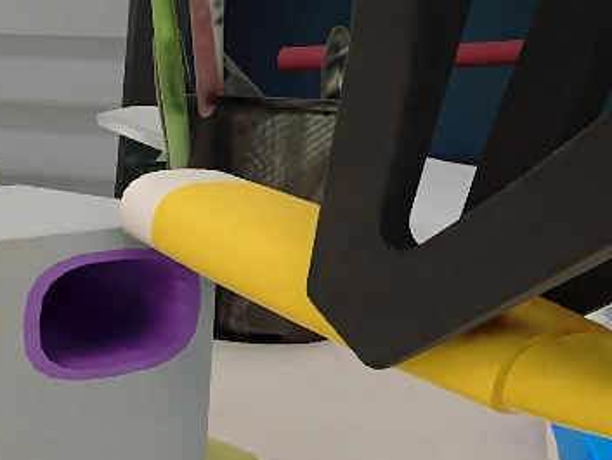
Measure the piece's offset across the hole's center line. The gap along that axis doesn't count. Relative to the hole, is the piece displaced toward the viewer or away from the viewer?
Away from the viewer
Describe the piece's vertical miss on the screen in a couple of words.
Too far up
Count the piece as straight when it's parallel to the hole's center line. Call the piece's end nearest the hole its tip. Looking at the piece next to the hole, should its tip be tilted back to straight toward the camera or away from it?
Its tip should be tilted back toward the camera.
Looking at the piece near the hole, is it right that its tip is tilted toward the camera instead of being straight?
No
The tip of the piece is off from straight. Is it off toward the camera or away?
away
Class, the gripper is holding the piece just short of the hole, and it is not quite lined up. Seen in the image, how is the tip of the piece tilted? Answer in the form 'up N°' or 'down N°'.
up 11°
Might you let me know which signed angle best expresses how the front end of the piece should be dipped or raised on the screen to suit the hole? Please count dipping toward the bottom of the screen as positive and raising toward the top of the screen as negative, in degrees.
+11°
